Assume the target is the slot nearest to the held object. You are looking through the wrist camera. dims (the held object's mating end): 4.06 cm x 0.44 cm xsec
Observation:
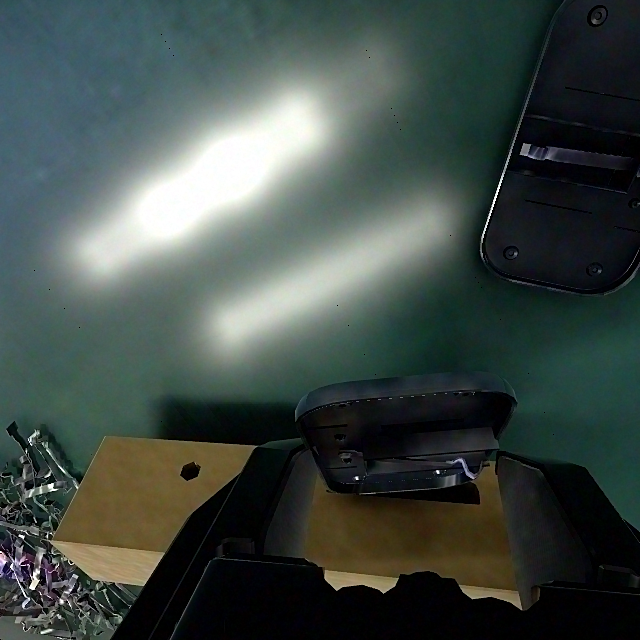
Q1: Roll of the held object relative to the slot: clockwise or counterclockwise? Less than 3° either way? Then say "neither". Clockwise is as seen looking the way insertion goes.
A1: Counterclockwise

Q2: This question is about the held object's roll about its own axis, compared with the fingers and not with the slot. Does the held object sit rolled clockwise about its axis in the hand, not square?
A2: No

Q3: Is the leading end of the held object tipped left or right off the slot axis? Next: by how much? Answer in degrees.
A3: Left, 1°

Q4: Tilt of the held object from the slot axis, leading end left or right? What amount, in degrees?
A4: Left, 1°

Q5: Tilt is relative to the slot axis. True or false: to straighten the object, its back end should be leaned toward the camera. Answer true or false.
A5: false

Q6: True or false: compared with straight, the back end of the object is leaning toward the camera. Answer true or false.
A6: true

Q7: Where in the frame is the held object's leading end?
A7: (399, 484)

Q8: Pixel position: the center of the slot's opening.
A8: (401, 487)

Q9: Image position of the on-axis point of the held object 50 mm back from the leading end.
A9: (401, 424)

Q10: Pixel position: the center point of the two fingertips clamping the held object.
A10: (401, 450)

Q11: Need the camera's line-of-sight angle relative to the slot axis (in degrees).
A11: 28°

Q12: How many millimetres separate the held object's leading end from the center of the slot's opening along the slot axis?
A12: 1 mm

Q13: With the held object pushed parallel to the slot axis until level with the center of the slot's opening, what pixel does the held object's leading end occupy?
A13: (399, 486)

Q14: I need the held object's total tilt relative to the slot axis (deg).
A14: 15°
